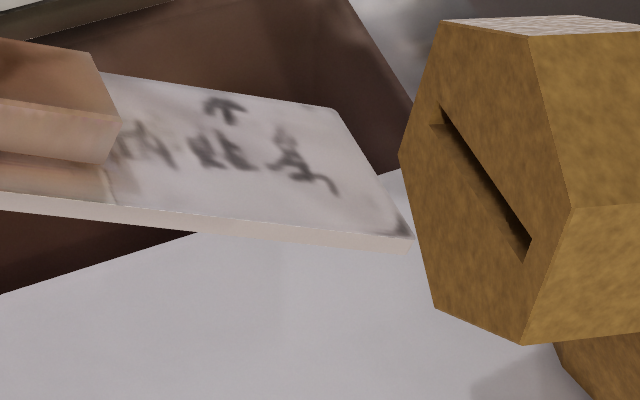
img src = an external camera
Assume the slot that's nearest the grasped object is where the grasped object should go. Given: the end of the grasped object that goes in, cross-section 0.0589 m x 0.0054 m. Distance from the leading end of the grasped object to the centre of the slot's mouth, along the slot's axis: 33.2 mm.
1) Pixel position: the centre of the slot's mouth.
(478,179)
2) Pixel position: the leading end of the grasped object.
(372,180)
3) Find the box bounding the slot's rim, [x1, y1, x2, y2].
[428, 99, 532, 264]
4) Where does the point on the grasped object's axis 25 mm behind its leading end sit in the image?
(295,169)
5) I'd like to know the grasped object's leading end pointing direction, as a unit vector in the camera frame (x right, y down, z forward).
[0.83, 0.11, 0.54]
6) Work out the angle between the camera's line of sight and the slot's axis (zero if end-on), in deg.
60
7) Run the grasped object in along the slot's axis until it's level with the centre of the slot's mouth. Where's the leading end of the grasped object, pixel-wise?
(476,172)
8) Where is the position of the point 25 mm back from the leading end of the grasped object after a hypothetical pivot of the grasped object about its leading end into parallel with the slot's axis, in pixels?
(289,186)
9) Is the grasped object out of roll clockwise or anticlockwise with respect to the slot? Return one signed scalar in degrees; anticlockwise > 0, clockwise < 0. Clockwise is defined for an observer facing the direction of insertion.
1
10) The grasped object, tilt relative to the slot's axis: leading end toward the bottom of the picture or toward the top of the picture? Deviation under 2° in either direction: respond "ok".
Down
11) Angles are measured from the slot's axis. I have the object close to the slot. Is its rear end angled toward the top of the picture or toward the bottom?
Top
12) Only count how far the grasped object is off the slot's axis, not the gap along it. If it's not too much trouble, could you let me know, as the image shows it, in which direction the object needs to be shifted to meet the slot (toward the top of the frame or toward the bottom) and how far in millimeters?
Toward the bottom of the frame, 1.9 mm
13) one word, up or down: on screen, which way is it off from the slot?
up
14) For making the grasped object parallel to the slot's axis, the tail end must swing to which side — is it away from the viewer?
Yes
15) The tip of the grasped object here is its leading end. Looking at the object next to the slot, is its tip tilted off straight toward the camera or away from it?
Its tip is tilted off away from the camera.
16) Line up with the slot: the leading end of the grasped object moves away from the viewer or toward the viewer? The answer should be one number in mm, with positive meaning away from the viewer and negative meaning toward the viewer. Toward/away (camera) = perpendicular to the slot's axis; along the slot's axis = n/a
-0.5
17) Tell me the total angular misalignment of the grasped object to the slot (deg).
13
